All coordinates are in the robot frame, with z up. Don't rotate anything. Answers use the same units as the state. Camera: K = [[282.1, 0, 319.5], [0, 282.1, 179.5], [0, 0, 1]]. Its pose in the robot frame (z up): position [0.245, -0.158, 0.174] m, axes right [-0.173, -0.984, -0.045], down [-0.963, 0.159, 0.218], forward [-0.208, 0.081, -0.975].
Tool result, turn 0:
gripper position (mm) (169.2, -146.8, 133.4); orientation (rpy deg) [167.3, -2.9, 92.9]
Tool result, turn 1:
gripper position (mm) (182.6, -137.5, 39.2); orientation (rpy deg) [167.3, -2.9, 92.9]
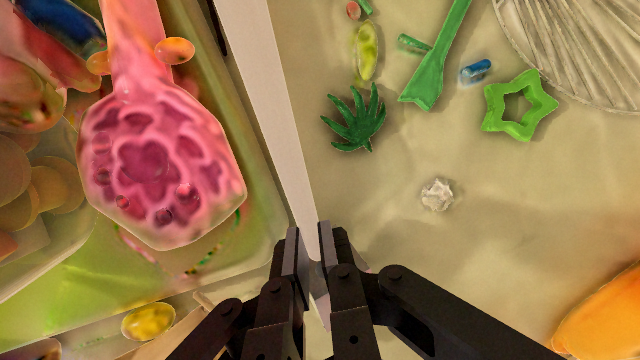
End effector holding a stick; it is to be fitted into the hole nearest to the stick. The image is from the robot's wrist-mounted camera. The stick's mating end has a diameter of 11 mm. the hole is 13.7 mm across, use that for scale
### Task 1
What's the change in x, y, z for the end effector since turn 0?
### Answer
(13.4, 9.3, -94.2)
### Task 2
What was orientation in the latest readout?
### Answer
[167.3, -2.9, 92.9]
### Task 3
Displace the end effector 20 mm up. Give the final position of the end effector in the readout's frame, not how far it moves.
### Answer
(182.6, -137.5, 59.2)
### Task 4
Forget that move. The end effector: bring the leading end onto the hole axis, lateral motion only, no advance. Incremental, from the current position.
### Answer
(1.1, -1.9, -2.1)
